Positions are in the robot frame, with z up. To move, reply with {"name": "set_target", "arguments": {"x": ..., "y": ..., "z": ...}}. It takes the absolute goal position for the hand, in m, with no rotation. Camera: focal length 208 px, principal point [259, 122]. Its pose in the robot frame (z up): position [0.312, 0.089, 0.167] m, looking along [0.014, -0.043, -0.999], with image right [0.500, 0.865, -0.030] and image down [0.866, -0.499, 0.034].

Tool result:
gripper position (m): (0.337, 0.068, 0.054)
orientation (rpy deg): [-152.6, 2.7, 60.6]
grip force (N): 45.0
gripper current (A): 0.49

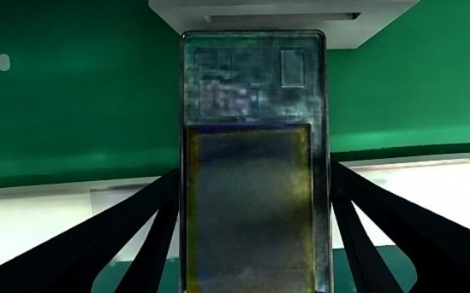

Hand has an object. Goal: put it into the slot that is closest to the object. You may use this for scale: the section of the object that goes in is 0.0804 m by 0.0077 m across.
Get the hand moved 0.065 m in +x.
{"name": "set_target", "arguments": {"x": 0.402, "y": 0.068, "z": 0.054}}
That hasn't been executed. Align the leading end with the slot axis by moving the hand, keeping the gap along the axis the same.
{"name": "set_target", "arguments": {"x": 0.345, "y": 0.081, "z": 0.059}}
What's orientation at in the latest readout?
[-152.6, 2.7, 60.6]
